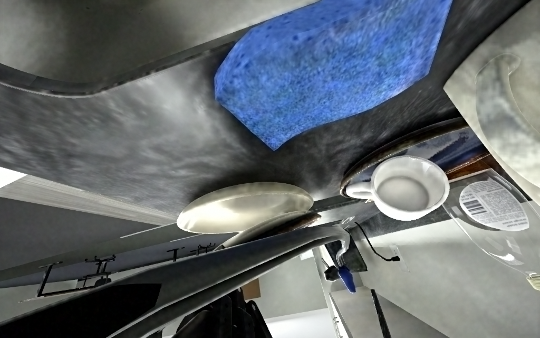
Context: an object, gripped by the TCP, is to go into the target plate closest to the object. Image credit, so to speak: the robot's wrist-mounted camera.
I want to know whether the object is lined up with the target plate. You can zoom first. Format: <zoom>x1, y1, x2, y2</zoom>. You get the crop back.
<zoom>100, 80, 330, 310</zoom>
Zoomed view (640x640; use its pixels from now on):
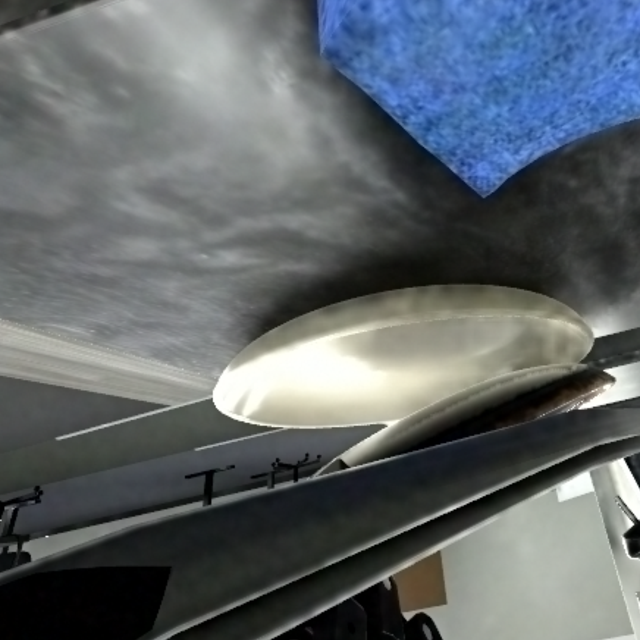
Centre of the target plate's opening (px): [418, 385]
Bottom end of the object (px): [426, 435]
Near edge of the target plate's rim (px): [409, 323]
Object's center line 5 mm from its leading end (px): [430, 443]
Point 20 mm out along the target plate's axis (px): [422, 418]
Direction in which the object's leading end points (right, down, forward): [-0.45, -0.78, 0.43]
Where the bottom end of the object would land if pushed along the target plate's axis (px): [420, 384]
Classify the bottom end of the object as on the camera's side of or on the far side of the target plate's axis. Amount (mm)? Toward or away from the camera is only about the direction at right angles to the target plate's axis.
Can't tell exactly from this view: probably between 12 mm to the camera's side and 4 mm to the far side. A closer look or another angle would help.
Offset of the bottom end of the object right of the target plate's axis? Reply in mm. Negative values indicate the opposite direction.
+1
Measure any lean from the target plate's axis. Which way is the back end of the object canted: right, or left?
It's canted right.
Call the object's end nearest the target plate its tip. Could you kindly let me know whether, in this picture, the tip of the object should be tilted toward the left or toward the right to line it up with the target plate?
The tip should be tilted toward the right.
